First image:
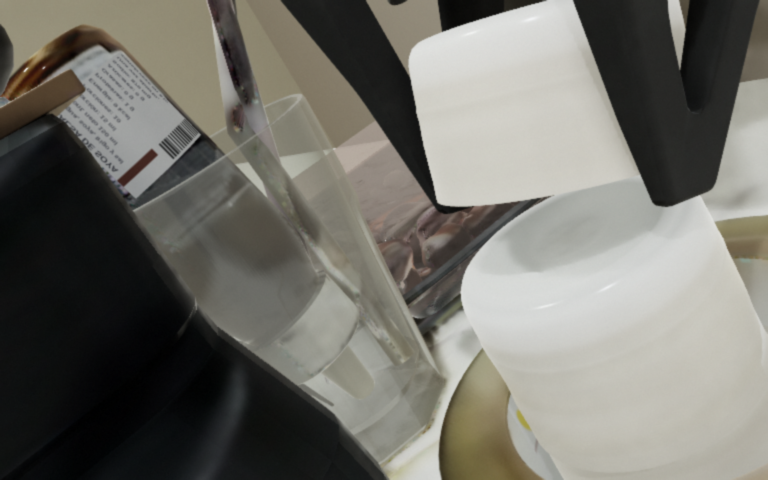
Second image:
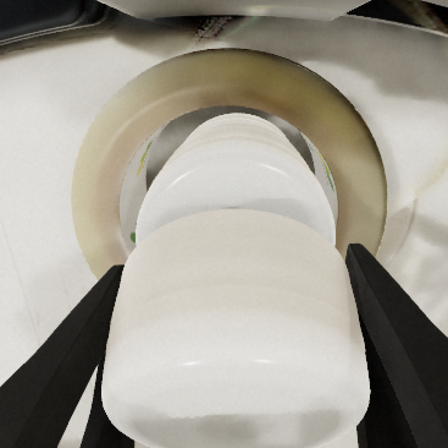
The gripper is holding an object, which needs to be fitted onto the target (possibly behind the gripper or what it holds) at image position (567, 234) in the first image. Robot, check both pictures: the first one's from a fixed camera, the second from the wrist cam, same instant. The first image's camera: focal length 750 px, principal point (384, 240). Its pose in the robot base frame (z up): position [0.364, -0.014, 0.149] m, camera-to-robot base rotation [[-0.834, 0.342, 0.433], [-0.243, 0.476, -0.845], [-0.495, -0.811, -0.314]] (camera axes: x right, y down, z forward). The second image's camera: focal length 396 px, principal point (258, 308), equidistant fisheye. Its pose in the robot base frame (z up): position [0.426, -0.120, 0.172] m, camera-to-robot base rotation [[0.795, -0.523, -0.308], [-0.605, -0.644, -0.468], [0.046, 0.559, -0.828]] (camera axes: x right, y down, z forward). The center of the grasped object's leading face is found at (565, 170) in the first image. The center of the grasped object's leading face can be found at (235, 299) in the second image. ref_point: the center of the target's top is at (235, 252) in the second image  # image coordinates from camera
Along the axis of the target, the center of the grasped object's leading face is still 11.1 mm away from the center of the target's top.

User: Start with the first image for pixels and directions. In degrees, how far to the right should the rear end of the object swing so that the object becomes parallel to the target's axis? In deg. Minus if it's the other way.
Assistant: -14.7
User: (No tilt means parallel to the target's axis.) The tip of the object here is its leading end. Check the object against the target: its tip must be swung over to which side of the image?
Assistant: Right
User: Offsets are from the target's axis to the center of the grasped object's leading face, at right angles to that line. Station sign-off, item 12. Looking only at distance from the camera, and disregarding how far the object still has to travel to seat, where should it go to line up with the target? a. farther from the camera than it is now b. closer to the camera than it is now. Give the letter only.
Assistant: b
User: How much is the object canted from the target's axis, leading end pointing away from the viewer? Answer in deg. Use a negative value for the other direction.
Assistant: -11.9
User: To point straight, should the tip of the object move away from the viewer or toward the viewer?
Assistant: away
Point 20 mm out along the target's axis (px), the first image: (524, 152)
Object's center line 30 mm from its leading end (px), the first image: (535, 23)
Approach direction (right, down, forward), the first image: [0.49, 0.81, 0.31]
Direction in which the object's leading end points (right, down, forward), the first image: [0.24, 0.96, 0.17]
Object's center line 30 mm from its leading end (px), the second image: (236, 421)
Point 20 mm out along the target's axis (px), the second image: (235, 294)
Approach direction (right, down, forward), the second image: [-0.05, -0.56, 0.83]
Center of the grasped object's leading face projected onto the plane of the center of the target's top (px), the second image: (235, 276)
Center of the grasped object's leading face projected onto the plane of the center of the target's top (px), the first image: (587, 215)
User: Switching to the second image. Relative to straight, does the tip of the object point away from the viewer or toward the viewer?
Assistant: toward
